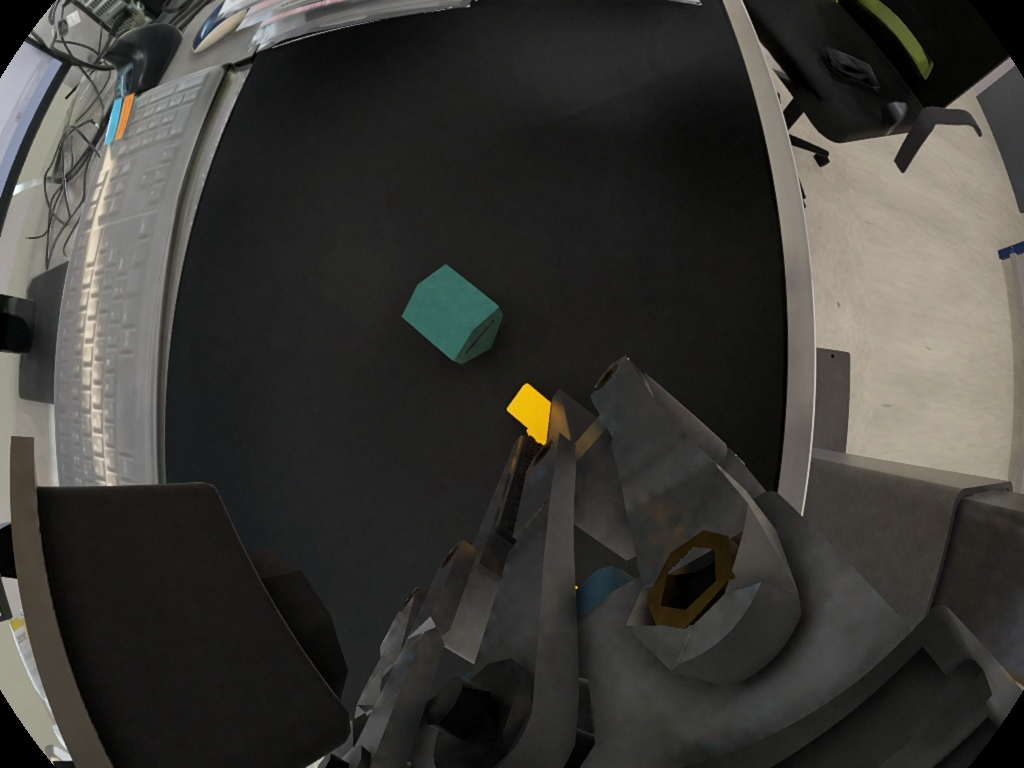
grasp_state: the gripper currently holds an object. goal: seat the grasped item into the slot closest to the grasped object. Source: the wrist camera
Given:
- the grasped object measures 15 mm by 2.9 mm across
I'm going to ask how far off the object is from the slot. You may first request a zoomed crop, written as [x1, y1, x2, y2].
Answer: [410, 270, 580, 440]
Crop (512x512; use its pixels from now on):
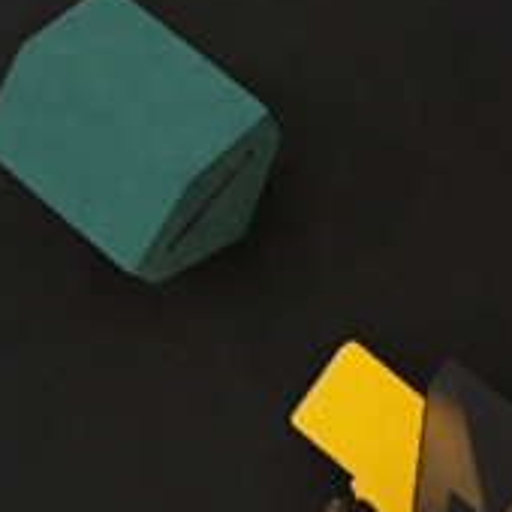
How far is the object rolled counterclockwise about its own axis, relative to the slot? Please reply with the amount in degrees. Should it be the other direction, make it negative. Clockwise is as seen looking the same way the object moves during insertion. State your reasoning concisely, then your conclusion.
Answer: Across its leading end, its midline runs from (291, 419) to (346, 342)
Matched to the slot, that would run from (282, 425) to (354, 338)
So it's rolled about 32° counterclockwise
Answer: 32
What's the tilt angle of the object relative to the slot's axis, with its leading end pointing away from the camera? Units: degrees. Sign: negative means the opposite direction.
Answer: 3
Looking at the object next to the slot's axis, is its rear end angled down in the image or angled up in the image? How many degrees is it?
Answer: 0 deg
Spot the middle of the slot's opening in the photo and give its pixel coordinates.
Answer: (209, 201)
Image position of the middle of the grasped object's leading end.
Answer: (318, 381)
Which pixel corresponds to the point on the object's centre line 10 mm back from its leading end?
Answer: (375, 430)
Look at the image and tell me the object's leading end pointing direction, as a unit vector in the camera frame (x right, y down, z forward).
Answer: [-0.76, -0.64, 0.14]
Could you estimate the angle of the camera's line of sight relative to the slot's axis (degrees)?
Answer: 77
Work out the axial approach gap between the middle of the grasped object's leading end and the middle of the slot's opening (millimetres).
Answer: 26.3
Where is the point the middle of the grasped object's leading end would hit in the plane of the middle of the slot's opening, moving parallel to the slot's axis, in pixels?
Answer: (170, 256)
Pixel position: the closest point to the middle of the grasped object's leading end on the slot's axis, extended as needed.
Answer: (361, 328)
